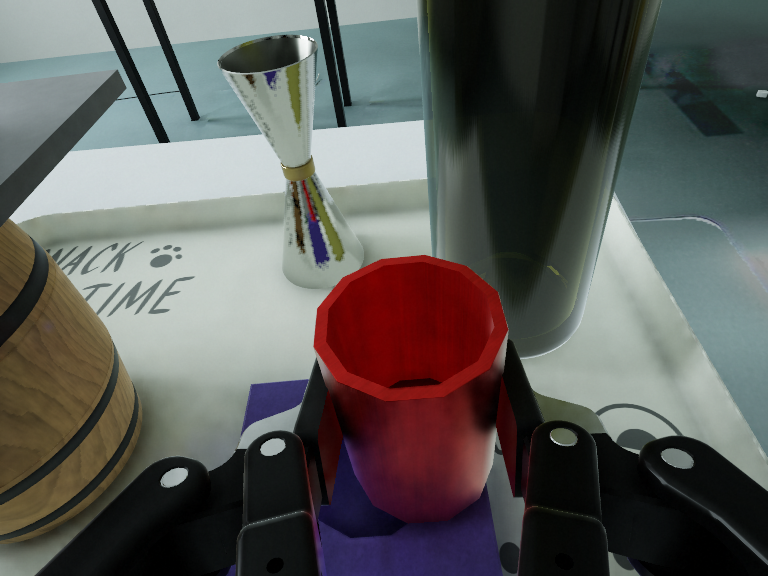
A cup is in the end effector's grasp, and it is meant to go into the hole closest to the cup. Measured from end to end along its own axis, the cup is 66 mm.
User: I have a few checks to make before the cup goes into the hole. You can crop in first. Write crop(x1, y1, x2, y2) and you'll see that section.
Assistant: crop(190, 136, 630, 576)
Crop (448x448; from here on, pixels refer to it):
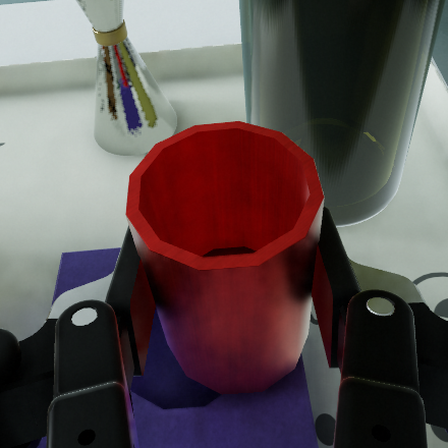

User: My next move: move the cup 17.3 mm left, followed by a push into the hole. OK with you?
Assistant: Yes. It's already straight, so go ahead.

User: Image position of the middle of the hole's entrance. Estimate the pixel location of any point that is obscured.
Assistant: (183, 333)

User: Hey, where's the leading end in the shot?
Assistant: (235, 322)

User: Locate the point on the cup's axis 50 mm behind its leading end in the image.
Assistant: (226, 227)

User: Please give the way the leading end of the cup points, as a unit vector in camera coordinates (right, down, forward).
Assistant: [0.10, 0.71, 0.70]

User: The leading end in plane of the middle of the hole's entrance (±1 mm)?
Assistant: yes

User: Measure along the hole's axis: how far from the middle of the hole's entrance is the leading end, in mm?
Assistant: 0.6 mm

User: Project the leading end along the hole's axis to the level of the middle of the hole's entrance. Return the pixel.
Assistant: (236, 323)
